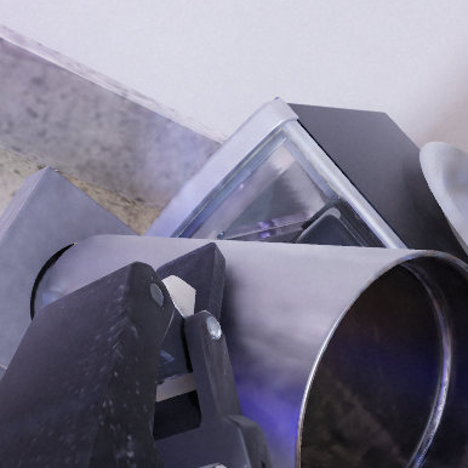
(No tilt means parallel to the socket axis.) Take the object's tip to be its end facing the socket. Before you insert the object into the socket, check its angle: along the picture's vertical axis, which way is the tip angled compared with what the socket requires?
Up
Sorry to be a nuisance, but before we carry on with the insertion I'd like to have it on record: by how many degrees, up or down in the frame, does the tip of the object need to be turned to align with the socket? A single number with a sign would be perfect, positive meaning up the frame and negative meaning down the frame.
-7.9°
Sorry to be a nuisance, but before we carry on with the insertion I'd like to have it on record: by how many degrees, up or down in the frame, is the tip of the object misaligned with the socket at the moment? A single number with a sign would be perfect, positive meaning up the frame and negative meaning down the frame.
+7.9°
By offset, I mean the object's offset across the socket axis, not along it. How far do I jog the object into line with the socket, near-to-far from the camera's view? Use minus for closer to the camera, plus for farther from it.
-2 mm
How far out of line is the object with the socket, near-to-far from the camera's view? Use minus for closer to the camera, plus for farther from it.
+2 mm
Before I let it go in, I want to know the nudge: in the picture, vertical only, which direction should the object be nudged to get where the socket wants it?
Down
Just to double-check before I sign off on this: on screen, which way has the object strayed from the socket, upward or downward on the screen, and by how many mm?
Upward, 4 mm
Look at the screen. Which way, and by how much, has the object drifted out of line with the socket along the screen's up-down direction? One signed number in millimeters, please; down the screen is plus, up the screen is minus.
-4 mm
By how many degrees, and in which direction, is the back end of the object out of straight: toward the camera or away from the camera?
2.3°, toward the camera
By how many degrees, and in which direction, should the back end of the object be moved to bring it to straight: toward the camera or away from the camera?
2.3°, away from the camera
